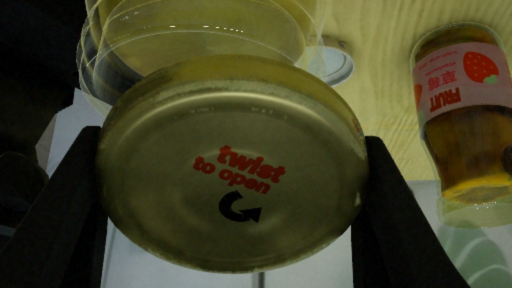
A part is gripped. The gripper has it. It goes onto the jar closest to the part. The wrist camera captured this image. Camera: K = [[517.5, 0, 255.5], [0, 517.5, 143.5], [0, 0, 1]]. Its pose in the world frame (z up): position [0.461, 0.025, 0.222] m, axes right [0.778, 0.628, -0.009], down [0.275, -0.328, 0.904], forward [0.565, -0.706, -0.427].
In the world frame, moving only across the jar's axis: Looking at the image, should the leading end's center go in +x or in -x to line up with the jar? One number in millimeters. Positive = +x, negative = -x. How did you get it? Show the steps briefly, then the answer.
Move right ≈ -7.1 mm, along [0.83, 0.56, 0.00]
Move away from the camera ≈ -6.3 mm, along [0.56, -0.83, 0.00]
x: -7.1 × 0.83 + -6.3 × 0.56 = -9.4 mm
=> -9.4

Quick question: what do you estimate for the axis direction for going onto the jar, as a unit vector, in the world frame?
[0.00, 0.00, -1.00]

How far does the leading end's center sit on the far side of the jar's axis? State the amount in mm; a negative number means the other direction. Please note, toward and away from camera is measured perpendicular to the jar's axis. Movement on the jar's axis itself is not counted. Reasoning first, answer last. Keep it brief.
Leading end at x=233, y=167, jar at x=202, y=100
Gap along the axis ≈ 12.5 mm
Pushed straight on, it lands at x=234, y=115
Its miss has a component of 14.2 px away from the camera
Scale that way ≈ 2.25 px/mm
Offset = 14.2 / 2.25 = 6.3 mm
=> 6.3

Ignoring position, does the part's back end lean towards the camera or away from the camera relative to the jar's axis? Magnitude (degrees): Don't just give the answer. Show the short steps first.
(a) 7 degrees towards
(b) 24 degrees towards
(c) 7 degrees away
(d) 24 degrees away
If it were straight, the part would be seen about 67° from end-on
It's seen about 43° from end-on
Its back end leans 67 - 43 = 24° towards the camera, so its leading end points away from the camera
=> b

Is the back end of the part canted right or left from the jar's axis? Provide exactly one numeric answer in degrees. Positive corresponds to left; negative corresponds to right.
1

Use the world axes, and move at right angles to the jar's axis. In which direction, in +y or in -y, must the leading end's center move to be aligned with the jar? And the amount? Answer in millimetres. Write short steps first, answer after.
Move right ≈ -7.1 mm, along [0.83, 0.56, 0.00]
Move away from the camera ≈ -6.3 mm, along [0.56, -0.83, 0.00]
y: -7.1 × 0.56 + -6.3 × -0.83 = 1.3 mm
=> +y, 1.3 mm

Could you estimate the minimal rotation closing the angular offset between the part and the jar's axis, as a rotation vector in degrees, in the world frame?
[20, 14, 0]
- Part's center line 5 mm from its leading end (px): x=232, y=184
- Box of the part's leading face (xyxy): [98, 52, 366, 250]
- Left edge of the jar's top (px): x=79, y=93
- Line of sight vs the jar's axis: 60 degrees
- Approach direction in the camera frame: [0.01, -0.90, 0.43]
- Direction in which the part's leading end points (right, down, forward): [-0.01, -0.65, 0.76]
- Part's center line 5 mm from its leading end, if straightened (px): x=232, y=189
